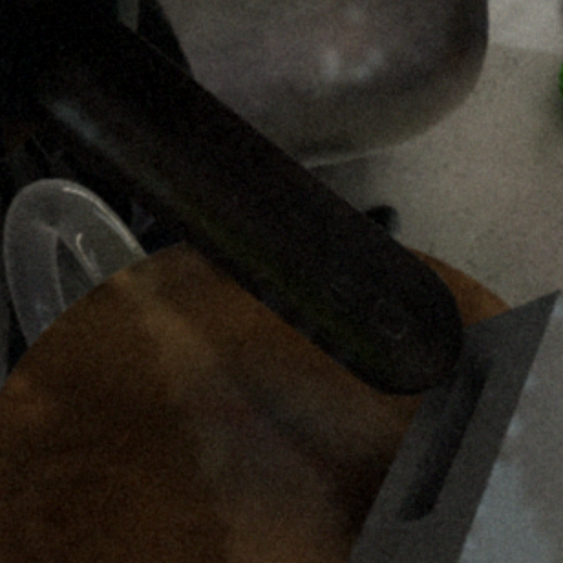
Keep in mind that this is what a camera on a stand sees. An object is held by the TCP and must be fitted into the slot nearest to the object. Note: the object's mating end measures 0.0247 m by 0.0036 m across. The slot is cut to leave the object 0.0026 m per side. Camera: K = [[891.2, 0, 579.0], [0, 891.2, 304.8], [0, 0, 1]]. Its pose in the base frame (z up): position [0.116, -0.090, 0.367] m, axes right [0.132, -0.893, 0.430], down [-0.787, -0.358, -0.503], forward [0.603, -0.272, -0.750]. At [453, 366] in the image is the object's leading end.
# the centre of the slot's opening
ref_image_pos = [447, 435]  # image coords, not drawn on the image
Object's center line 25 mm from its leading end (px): [336, 271]
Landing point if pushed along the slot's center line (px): [457, 370]
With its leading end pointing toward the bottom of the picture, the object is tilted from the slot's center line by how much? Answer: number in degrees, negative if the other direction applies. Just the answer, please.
-1.6
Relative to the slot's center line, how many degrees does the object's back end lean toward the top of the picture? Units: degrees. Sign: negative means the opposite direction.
-1.6
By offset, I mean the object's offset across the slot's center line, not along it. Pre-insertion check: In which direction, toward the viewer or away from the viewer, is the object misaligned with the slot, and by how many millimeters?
Away from the viewer, 12.8 mm
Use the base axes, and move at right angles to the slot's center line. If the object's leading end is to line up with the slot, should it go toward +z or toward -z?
+z
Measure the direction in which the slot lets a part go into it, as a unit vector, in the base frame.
[-0.13, -0.91, -0.40]
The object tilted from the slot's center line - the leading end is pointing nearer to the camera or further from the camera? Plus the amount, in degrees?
3.4 degrees nearer
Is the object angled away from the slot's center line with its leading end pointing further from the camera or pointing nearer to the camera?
Nearer
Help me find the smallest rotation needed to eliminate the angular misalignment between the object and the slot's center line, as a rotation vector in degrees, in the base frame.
[4, -1, 1]
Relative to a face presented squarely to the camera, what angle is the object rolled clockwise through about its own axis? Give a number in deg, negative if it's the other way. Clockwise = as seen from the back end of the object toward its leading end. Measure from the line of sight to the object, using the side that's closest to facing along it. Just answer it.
-35.7
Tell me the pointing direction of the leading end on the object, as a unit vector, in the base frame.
[-0.15, -0.93, -0.34]
